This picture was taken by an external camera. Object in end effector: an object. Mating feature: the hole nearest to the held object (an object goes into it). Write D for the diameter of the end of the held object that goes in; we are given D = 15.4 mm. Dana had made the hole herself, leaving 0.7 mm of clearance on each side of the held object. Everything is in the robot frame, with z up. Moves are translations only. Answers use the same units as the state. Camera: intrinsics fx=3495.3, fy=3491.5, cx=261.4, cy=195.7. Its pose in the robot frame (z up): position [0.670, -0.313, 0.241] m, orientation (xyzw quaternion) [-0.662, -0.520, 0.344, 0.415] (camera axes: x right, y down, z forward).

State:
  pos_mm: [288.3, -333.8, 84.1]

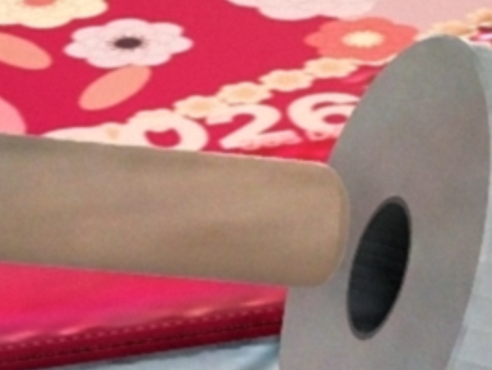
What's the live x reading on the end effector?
288.3 mm
